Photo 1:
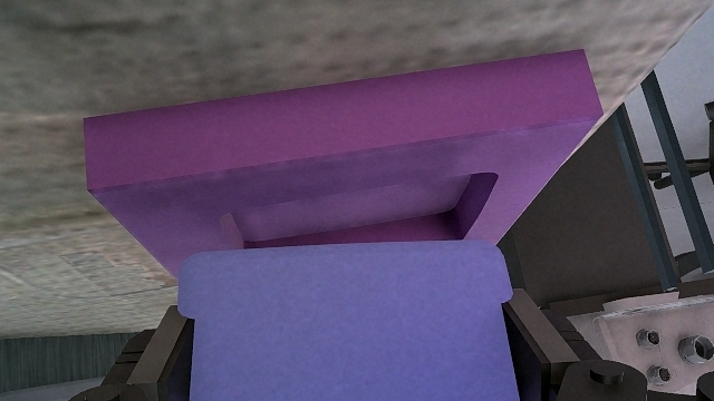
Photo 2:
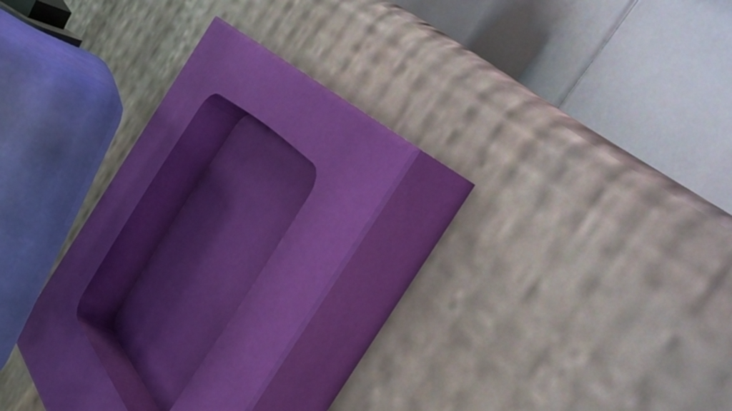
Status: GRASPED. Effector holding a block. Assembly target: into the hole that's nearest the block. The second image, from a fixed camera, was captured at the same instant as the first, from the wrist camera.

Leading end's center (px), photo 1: x=344, y=305
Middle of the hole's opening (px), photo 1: x=359, y=231
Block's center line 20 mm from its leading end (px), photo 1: x=348, y=383
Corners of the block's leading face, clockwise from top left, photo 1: x=179, y=245, x=506, y=232, x=461, y=348, x=227, y=358
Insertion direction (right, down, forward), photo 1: [-0.17, -0.94, 0.31]
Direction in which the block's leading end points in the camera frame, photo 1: [-0.05, -0.84, 0.53]
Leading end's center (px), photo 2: x=61, y=207
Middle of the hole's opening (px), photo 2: x=184, y=247
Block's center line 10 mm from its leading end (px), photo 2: x=22, y=191
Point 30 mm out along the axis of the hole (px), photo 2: x=79, y=196
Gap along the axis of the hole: 24.3 mm
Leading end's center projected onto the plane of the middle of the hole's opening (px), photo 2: x=142, y=246
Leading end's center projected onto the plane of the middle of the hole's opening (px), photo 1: x=329, y=215
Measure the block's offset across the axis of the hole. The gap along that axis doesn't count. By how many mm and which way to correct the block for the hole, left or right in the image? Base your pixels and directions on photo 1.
7.4 mm right
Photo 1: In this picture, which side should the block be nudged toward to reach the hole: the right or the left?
It should be nudged toward the right.
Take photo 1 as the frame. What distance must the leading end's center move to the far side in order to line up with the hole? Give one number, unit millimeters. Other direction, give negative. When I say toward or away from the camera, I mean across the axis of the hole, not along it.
20.4
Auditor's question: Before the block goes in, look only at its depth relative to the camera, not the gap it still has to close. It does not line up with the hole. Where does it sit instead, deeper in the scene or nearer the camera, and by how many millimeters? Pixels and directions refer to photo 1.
Nearer the camera, 20.4 mm
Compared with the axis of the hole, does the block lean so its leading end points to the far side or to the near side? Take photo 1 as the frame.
Far side
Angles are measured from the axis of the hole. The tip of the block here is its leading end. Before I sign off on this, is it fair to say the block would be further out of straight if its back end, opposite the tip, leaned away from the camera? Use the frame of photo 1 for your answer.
No
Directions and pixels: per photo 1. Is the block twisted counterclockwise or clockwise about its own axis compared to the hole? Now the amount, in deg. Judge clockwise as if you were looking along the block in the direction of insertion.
Clockwise, 0.5°
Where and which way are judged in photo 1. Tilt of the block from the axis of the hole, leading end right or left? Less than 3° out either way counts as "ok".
Right
